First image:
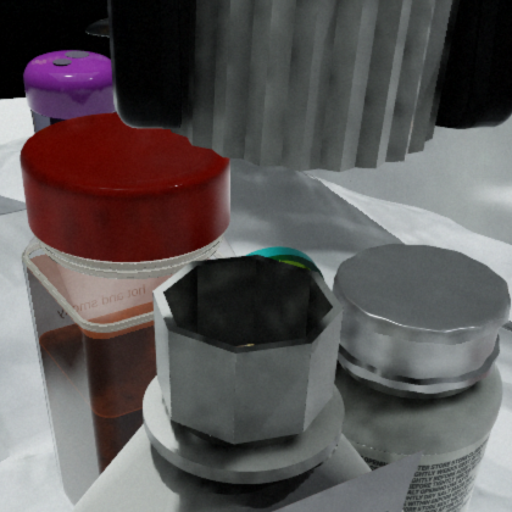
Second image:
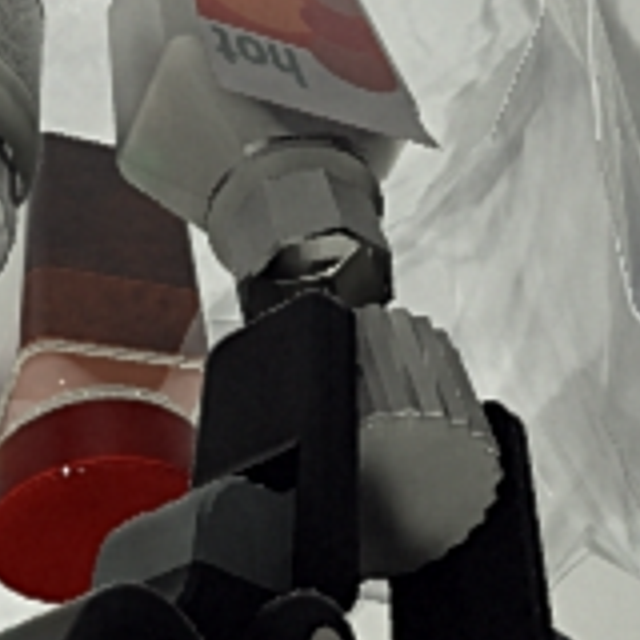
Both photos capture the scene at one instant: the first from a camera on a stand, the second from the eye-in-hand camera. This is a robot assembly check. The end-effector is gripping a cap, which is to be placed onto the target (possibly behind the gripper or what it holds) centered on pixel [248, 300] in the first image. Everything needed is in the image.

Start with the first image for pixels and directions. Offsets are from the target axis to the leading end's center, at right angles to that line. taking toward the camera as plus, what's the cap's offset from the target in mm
+1.7 mm
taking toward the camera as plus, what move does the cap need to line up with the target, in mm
-1.7 mm
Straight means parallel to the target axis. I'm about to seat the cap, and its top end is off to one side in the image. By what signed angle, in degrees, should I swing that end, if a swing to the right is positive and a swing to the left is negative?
-1.7°
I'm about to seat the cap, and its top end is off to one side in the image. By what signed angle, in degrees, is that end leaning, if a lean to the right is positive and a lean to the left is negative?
1.7°
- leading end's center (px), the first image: (295, 115)
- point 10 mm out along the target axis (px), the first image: (250, 235)
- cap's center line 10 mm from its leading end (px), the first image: (305, 23)
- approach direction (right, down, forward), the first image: [-0.04, 0.74, 0.67]
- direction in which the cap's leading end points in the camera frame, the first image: [-0.07, 0.73, 0.68]
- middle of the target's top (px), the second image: (318, 291)
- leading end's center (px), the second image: (348, 394)
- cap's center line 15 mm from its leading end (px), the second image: (373, 481)
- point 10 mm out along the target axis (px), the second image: (331, 335)
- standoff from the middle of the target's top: 26.6 mm
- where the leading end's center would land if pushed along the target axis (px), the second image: (311, 269)
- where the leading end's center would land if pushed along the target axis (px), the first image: (282, 308)
